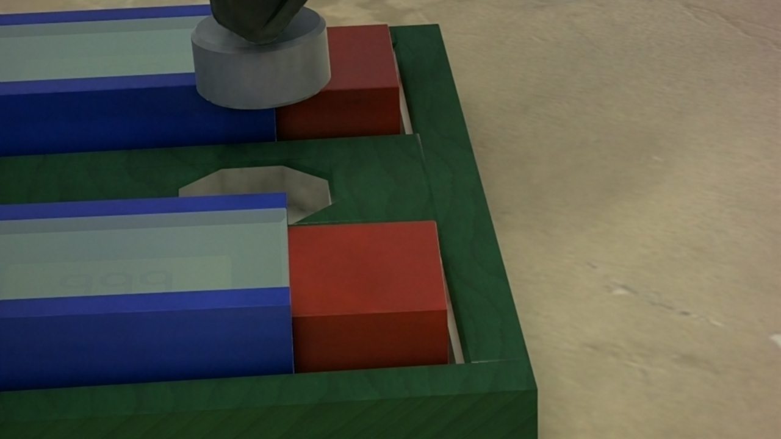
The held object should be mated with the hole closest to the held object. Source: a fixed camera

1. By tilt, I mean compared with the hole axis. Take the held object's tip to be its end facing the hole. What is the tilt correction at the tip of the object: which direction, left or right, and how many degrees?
Left, 3°
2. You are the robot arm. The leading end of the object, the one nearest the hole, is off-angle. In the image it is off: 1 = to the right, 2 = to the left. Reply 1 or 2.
1
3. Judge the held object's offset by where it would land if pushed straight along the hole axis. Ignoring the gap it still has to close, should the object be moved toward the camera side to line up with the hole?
Yes
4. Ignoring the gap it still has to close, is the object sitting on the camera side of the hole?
No
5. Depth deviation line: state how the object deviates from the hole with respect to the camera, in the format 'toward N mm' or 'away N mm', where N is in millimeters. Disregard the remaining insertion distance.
away 10 mm
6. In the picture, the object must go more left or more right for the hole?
More left
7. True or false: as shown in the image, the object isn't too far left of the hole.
True
